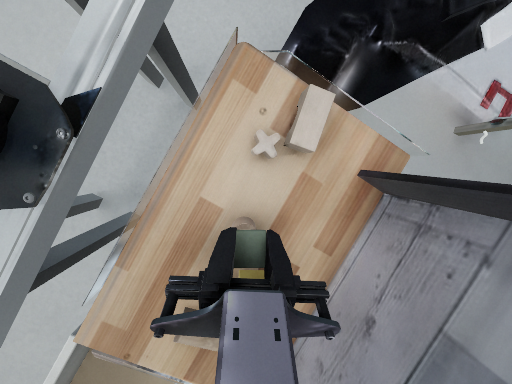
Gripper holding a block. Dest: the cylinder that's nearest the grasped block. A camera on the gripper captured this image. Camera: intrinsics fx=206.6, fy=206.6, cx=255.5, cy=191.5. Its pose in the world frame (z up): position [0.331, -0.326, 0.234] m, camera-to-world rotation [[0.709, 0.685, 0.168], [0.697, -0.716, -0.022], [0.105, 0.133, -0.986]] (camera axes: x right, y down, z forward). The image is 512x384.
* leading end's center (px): [247, 245]
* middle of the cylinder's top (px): [244, 236]
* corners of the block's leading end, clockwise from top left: [232, 229], [262, 229], [261, 262], [231, 262]
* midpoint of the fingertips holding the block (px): [248, 240]
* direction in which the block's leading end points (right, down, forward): [-0.09, 0.16, 0.98]

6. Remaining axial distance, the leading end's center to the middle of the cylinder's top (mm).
Unclear from this far: about 18 to 41 mm. A closer look would settle it.
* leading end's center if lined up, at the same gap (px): [246, 249]
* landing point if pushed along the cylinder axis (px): [245, 233]

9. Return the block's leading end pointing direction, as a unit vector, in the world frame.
[0.21, -0.20, -0.96]

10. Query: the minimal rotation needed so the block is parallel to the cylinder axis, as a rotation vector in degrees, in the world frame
[12, 12, 0]

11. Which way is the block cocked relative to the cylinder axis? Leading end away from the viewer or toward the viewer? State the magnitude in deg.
17 degrees away

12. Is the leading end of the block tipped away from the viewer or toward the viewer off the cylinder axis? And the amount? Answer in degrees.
17 degrees away

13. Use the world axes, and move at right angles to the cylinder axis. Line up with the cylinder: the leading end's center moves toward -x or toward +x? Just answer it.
+x

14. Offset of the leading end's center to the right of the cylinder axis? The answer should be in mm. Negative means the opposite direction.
+0.9
